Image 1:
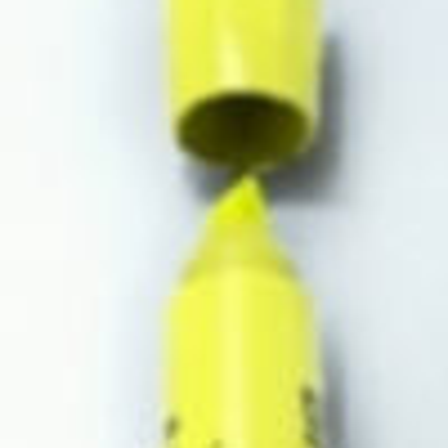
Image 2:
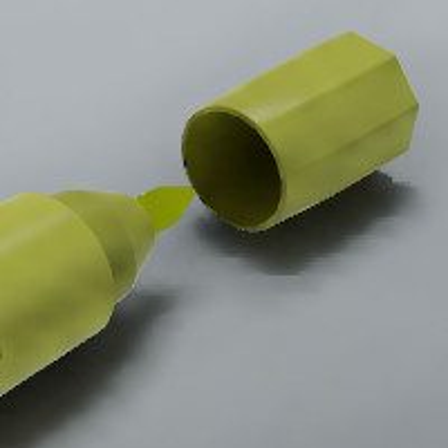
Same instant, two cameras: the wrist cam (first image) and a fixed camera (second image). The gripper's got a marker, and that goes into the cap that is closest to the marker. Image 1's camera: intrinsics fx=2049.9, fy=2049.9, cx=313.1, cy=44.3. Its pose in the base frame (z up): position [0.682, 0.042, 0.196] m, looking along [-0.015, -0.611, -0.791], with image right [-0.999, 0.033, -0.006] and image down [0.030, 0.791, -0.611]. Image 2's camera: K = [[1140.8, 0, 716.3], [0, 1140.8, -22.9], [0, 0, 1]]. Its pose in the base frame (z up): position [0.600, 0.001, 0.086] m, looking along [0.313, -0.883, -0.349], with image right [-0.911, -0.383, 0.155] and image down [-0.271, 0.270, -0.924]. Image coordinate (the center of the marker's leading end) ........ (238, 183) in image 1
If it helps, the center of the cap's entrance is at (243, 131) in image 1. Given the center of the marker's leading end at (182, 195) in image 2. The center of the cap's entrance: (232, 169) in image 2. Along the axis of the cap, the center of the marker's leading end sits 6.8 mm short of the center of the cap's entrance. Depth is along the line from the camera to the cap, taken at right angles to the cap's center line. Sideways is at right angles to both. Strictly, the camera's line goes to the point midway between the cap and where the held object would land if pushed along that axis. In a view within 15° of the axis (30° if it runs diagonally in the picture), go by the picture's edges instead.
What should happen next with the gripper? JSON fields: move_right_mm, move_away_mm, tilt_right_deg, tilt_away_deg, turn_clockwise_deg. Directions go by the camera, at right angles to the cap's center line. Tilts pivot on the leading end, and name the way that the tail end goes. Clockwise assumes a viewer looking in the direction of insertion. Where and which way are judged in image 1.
{"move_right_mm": 0.5, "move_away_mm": -0.3, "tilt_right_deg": -1, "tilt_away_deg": 1, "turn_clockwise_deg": 0}

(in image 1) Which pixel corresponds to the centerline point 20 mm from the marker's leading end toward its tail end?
(244, 342)

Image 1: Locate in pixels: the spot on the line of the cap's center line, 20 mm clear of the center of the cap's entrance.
(245, 286)

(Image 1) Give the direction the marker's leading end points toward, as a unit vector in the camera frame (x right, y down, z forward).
[-0.05, -0.78, 0.62]

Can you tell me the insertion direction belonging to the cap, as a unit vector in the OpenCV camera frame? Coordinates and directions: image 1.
[-0.03, -0.79, 0.61]

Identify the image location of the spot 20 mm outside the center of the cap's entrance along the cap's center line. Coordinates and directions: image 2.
(82, 251)

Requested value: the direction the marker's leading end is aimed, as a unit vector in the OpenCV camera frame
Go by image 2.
[0.36, -0.26, 0.89]

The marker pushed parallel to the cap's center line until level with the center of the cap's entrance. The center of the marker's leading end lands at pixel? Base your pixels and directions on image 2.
(228, 169)

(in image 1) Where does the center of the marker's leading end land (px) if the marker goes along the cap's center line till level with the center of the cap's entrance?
(238, 132)
